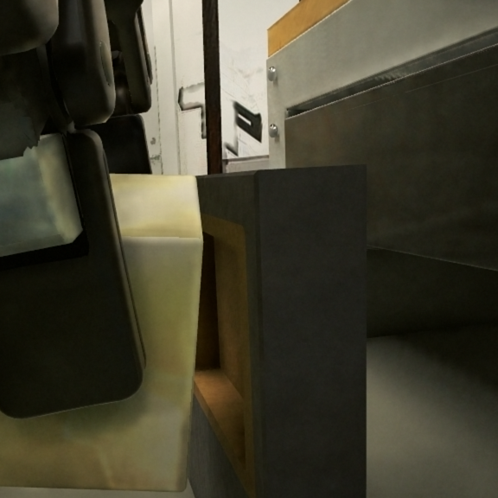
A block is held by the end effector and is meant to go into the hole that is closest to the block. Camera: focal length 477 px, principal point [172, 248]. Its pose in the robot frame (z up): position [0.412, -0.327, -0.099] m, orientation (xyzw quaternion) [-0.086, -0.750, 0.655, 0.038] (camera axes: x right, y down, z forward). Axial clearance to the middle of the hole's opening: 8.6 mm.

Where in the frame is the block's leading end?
[192, 304]

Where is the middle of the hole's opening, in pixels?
[207, 322]

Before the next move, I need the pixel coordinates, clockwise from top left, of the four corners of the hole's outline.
[180, 221], [237, 242], [246, 472], [188, 370]

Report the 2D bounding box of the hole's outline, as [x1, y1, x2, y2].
[180, 221, 246, 472]

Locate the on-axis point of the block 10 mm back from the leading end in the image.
[144, 301]

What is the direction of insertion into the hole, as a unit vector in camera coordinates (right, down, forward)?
[0.98, -0.08, 0.17]

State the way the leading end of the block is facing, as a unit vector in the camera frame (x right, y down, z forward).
[1.00, 0.05, -0.01]

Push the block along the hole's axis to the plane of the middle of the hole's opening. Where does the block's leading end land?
[232, 300]

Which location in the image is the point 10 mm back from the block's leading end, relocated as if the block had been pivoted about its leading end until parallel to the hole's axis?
[144, 309]

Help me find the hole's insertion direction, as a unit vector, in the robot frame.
[-1.00, 0.00, 0.00]

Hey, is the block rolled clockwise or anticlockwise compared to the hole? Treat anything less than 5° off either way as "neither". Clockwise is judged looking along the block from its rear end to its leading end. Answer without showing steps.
Clockwise

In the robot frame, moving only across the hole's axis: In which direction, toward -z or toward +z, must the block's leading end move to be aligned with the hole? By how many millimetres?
11.6 mm -z

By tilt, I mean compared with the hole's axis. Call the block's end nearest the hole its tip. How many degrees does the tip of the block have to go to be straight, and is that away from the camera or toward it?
9°, away from the camera

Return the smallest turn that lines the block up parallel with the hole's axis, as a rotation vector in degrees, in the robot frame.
[0, 6, 11]

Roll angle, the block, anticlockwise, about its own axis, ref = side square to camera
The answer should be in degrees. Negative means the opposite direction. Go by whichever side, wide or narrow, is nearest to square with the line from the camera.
-24

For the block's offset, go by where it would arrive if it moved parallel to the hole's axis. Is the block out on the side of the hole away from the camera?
No

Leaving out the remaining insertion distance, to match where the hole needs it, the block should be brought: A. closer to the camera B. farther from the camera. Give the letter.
B

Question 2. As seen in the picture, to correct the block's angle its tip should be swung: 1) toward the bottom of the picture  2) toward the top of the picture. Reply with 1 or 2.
2

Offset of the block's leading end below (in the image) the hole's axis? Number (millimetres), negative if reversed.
-4.5

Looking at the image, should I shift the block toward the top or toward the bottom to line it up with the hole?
Shift it toward the bottom of the image.

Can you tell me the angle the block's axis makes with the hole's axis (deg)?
13
